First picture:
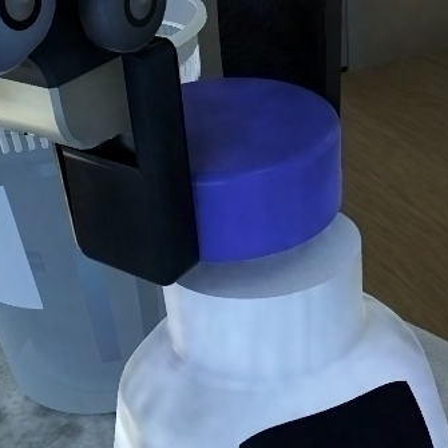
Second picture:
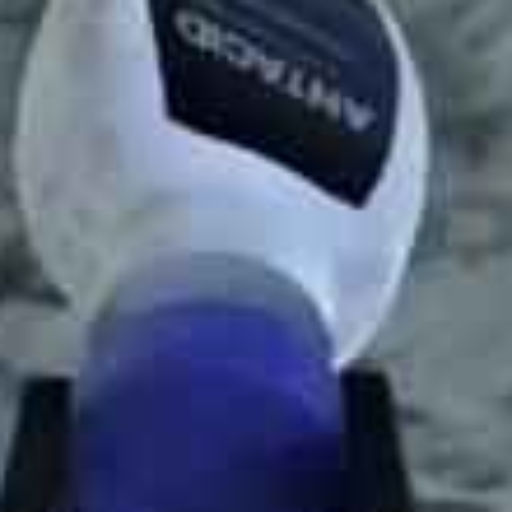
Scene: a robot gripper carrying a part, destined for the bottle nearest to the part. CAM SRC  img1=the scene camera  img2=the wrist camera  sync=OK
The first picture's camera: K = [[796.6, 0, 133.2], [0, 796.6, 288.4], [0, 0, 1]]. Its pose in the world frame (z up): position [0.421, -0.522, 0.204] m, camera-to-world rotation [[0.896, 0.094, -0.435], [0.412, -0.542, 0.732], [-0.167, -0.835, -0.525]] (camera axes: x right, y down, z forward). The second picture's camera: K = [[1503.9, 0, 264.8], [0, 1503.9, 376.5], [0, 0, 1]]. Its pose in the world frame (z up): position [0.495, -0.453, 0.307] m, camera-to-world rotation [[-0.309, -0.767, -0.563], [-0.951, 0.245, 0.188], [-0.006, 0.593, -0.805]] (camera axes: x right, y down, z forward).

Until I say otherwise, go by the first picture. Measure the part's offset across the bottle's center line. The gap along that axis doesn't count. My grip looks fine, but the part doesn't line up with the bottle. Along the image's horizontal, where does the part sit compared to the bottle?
To the left of it.
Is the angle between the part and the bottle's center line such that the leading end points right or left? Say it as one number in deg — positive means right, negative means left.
-3
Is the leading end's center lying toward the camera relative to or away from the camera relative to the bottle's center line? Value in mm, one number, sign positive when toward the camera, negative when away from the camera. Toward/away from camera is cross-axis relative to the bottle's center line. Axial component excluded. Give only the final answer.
-4
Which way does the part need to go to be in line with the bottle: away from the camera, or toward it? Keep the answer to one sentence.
It needs to go toward the camera.
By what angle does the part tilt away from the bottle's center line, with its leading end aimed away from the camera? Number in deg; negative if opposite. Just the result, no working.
4
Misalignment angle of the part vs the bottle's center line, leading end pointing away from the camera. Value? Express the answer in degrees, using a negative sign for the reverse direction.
4
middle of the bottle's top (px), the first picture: (256, 242)
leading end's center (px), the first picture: (224, 199)
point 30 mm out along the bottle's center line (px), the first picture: (240, 75)
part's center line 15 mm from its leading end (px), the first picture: (219, 121)
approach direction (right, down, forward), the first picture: [0.17, 0.83, 0.52]
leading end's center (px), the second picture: (209, 423)
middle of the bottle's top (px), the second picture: (209, 358)
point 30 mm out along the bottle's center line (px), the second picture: (200, 497)
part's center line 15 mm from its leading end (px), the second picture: (207, 485)
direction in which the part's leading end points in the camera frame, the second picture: [-0.02, -0.52, 0.85]
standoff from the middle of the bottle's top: 7 mm
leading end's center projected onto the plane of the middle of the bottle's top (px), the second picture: (211, 392)
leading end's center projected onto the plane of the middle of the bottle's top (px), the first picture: (228, 234)
